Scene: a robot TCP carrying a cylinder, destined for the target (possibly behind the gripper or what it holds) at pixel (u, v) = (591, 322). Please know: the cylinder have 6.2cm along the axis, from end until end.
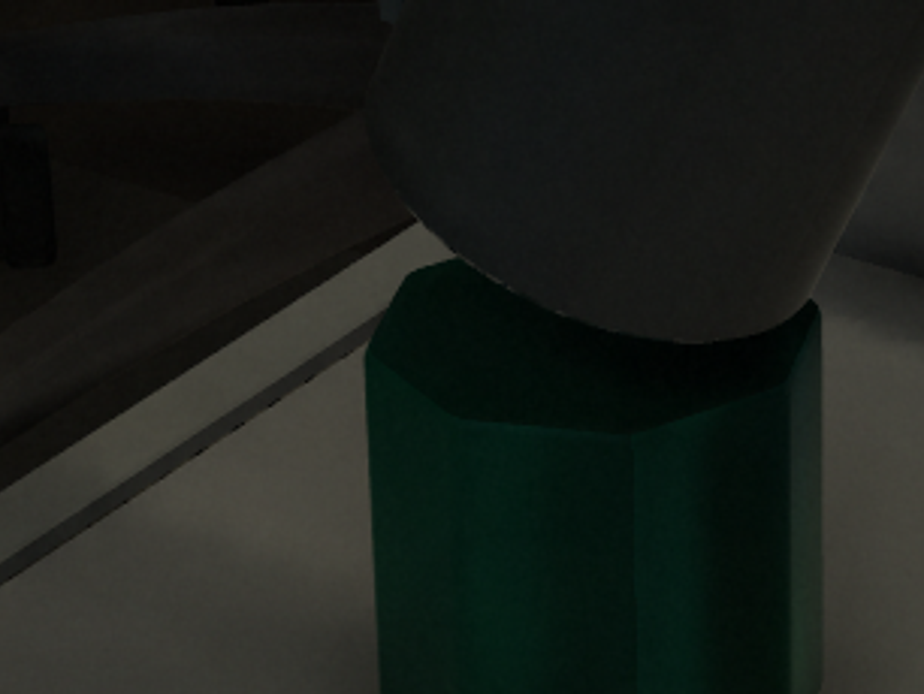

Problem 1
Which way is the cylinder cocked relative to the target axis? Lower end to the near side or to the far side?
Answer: far side
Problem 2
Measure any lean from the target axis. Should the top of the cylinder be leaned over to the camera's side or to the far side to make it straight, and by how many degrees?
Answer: To the far side, 8 degrees.
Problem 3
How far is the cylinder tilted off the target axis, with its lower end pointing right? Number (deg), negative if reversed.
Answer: -23
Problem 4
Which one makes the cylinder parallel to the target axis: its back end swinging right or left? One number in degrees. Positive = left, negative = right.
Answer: 23
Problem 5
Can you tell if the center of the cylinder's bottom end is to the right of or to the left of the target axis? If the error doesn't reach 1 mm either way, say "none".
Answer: none
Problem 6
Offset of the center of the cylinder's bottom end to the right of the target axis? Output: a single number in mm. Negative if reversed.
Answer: 0
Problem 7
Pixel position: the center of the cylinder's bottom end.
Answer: [589, 190]
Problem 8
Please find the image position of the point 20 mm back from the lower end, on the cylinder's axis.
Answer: [674, 10]
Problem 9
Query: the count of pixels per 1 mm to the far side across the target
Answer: 5.2
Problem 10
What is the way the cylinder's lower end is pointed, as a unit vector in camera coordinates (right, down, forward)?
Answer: [-0.36, 0.72, 0.59]
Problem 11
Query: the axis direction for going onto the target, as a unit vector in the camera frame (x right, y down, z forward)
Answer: [0.03, 0.86, 0.52]
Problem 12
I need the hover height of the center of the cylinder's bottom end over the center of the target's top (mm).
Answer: 13 mm
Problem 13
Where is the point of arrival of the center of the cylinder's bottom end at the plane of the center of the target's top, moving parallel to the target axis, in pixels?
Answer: [593, 322]
